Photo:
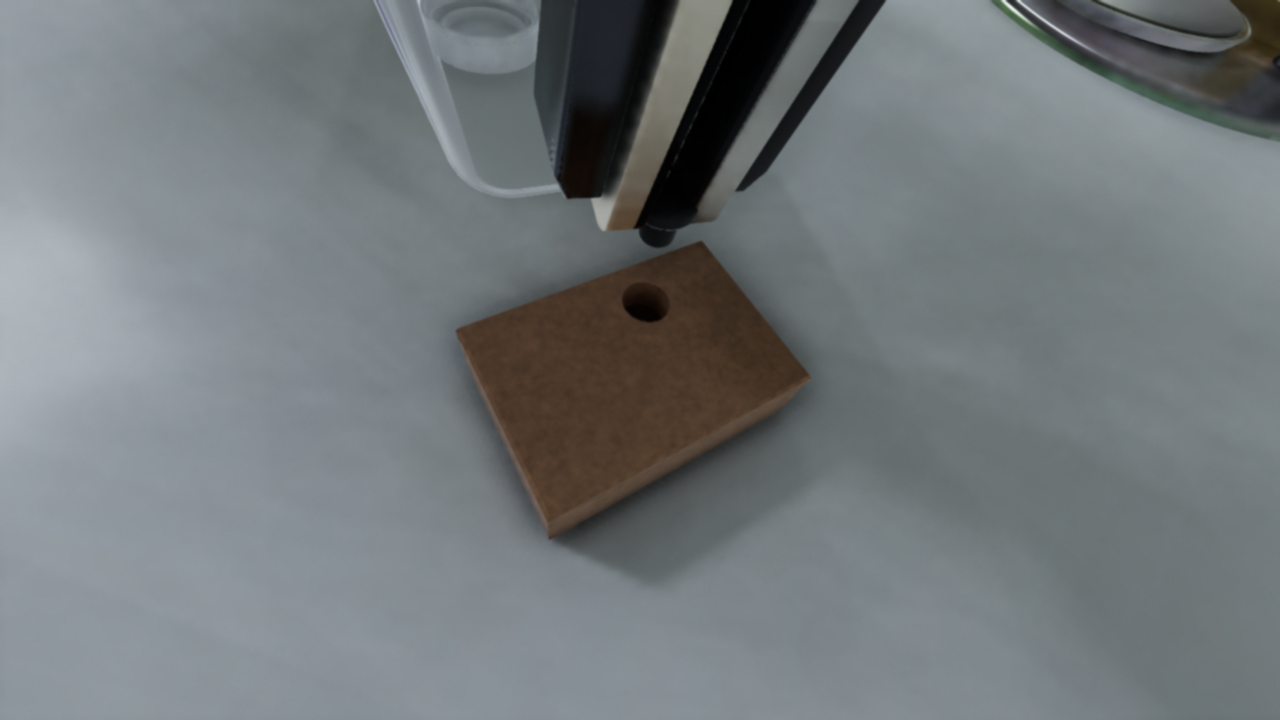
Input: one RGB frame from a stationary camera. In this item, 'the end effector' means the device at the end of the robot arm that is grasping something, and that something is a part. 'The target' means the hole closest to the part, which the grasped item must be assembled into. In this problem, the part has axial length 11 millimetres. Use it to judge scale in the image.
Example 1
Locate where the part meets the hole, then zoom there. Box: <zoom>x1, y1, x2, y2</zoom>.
<zoom>540, 150, 750, 360</zoom>
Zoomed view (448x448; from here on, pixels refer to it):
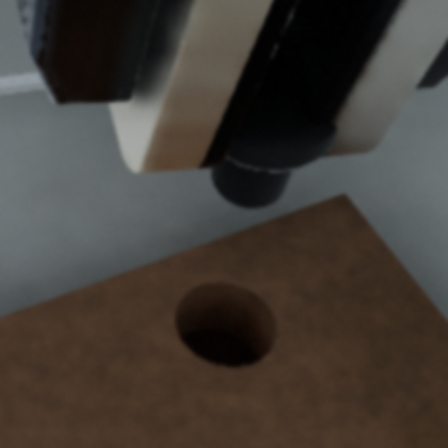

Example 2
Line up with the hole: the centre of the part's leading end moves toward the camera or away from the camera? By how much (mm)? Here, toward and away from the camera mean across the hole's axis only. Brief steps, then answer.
Lower end at (247, 182), hole at (227, 323)
Gap along the axis ≈ 11.8 mm
Pushed straight in, it lands at (224, 278)
Its miss has a component of 42.7 px away from the camera
Scale that way ≈ 9.02 px/mm
Offset = 42.7 / 9.02 = 4.7 mm
Answer: toward, 4.7 mm

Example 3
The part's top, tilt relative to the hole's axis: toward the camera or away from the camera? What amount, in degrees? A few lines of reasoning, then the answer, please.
If it were straight, the part would be seen about 46° from end-on
It's seen about 38° from end-on
Its top leans 46 - 38 = 8° toward the camera, so its lower end points away from the camera
Answer: toward, 8 degrees

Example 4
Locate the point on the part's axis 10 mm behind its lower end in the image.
(271, 92)

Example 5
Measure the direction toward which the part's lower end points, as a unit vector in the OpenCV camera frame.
[-0.13, 0.38, 0.92]

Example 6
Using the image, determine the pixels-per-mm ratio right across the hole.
11.7

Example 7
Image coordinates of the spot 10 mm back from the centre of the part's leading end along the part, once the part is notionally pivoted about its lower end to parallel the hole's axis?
(272, 78)
